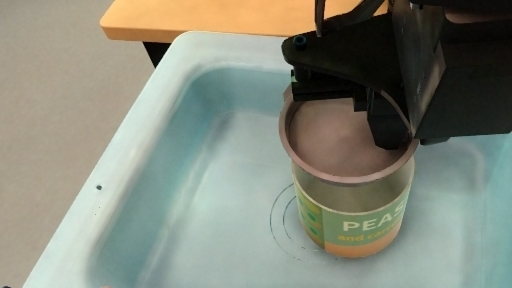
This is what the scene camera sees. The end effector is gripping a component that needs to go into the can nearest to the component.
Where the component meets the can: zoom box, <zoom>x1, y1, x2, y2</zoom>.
<zoom>200, 0, 460, 260</zoom>
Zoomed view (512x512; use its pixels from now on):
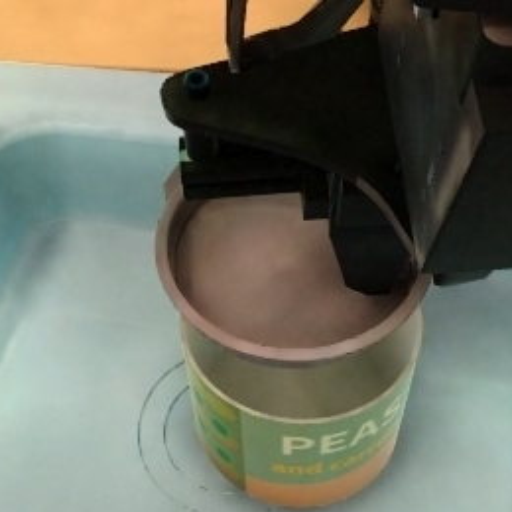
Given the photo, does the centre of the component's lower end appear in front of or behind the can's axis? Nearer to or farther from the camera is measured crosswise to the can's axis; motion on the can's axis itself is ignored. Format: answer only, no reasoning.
behind
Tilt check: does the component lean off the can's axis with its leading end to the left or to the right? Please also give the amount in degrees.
left, 1.5°
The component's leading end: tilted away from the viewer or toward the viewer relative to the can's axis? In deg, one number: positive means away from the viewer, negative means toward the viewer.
2.9
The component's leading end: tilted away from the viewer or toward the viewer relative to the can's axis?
away
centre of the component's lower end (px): (289, 264)
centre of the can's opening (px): (297, 316)
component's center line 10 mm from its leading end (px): (290, 241)
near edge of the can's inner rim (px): (295, 419)
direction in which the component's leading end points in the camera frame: [0.15, 0.55, 0.82]
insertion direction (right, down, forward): [0.16, 0.59, 0.79]
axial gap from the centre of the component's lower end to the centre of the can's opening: 17.5 mm
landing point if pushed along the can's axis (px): (288, 303)
